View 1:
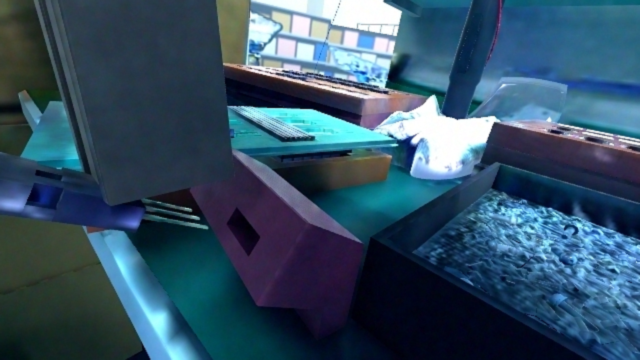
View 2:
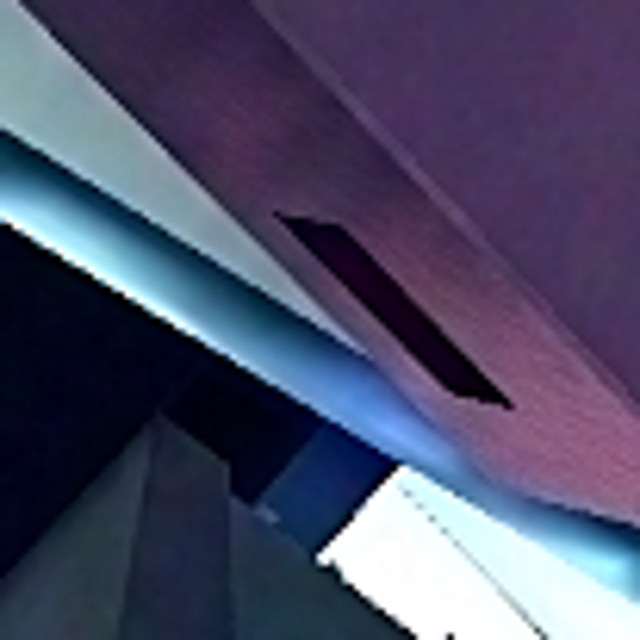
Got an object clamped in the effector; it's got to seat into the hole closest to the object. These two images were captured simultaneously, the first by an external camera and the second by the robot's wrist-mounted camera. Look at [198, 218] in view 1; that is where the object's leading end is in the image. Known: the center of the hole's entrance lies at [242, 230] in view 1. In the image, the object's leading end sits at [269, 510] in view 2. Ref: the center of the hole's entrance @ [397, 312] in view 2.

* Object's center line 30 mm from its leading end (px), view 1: [30, 185]
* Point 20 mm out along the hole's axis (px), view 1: [170, 209]
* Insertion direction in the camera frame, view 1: [0.63, 0.35, 0.69]
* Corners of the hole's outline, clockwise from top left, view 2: [272, 212], [341, 225], [518, 410], [448, 393]
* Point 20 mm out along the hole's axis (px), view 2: [195, 614]
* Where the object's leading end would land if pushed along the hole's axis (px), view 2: [399, 315]
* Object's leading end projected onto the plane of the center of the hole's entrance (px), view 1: [242, 230]
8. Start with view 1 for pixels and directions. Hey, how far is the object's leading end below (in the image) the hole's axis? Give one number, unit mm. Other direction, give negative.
0.2
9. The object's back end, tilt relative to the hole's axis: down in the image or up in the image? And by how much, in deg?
Down, 4 degrees
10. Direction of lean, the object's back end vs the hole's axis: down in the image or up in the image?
Down
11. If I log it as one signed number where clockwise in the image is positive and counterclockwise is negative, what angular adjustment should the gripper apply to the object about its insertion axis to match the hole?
7°
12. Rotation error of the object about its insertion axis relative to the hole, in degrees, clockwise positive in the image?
-7
